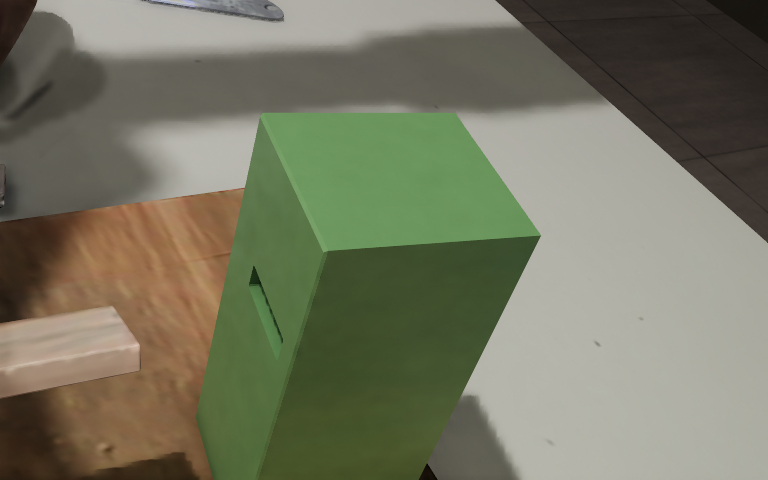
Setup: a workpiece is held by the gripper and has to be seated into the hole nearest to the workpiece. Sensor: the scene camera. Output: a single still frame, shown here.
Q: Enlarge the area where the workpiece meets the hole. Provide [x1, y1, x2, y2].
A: [0, 70, 410, 480]
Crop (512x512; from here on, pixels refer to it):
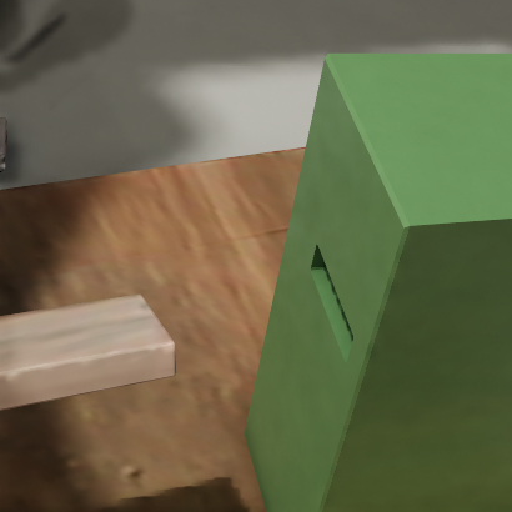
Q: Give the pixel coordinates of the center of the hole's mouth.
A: (331, 302)
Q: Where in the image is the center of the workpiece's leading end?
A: (158, 333)
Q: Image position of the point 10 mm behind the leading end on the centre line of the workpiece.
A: (88, 345)
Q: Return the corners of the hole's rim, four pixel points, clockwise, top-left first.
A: (316, 242), (354, 337), (346, 364), (310, 270)
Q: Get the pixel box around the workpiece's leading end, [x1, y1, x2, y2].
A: [141, 292, 177, 377]
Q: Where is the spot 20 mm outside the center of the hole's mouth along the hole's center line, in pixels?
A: (202, 315)
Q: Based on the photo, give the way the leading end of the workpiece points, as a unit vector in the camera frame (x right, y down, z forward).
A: [0.87, -0.13, 0.48]
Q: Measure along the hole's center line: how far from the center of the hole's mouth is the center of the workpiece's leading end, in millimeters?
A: 26.1 mm
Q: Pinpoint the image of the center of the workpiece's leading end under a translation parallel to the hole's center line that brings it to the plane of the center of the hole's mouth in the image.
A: (327, 315)
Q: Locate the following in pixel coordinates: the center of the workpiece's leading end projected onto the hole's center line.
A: (160, 319)
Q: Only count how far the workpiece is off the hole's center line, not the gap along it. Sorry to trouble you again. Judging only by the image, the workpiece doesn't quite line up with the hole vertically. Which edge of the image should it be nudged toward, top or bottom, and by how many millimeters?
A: Top, 2.0 mm
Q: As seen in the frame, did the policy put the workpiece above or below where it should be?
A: Below
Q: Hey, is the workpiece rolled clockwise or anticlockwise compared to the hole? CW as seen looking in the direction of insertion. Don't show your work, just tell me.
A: Anticlockwise
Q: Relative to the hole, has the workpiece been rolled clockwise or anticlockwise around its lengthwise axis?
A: Anticlockwise
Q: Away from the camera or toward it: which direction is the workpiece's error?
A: Away from the camera.
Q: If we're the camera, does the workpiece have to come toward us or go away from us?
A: toward us
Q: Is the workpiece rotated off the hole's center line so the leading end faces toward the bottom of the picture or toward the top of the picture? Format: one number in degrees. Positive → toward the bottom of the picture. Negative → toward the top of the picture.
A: -4
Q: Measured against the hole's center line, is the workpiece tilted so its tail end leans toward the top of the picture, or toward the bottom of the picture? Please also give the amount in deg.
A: 4° down
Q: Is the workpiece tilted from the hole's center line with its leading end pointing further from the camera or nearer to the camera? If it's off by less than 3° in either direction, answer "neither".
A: neither
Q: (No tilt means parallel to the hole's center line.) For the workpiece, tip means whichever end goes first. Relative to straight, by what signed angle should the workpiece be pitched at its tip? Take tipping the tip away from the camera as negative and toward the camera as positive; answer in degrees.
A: +2°
